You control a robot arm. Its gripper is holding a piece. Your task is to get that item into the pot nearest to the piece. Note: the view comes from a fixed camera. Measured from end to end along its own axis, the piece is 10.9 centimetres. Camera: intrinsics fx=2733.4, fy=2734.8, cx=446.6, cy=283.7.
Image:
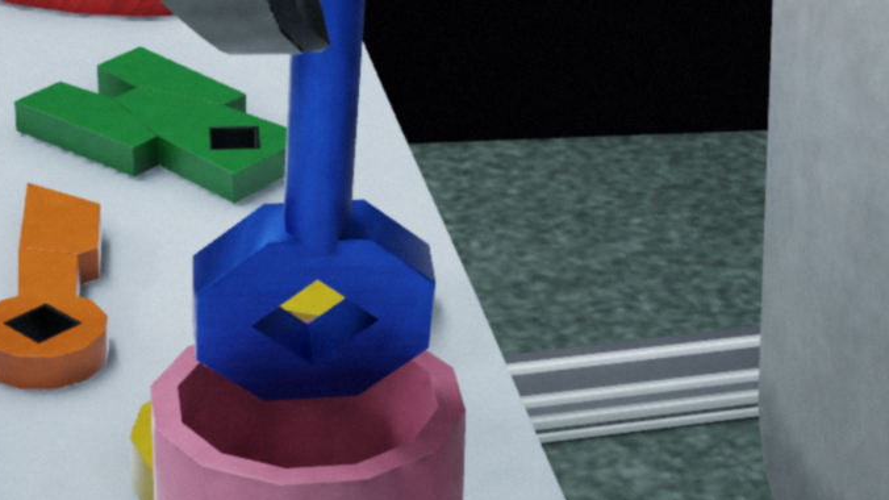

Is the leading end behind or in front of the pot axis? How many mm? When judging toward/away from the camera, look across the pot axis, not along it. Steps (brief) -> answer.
Leading end at (308, 379), pot at (307, 397)
Gap along the axis ≈ 3.1 mm
Pushed straight in, it lands at (308, 396)
Its miss has a component of 0.3 px away from the viewer
Scale that way ≈ 3.57 px/mm
Offset = 0.3 / 3.57 = 0.1 mm
Answer: 0.1 mm behind

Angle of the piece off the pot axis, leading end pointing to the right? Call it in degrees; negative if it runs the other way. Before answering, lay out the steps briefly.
Leading end at (308, 379)
50 mm back along its center line: (321, 138)
If it were straight, that would be at (307, 74)
The difference has a component of 13.1 px to the right
At about 7.29 px/mm, that's 13.1 / 7.29 = 1.8 mm
Its top leans asin(1.8 / 50) = 2° that way, so its leading end points to the left
Answer: -2

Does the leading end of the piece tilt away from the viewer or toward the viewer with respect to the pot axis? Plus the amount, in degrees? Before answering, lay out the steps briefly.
If it were straight, the piece would be seen about 58° from end-on
It's seen about 41° from end-on
Its top leans 58 - 41 = 17° toward the viewer, so its leading end points away from the viewer
Answer: 17° away
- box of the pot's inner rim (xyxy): [178, 330, 438, 469]
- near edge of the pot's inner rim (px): (308, 469)
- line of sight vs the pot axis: 58°
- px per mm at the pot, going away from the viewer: 3.6
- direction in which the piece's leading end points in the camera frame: [-0.07, 0.68, 0.73]
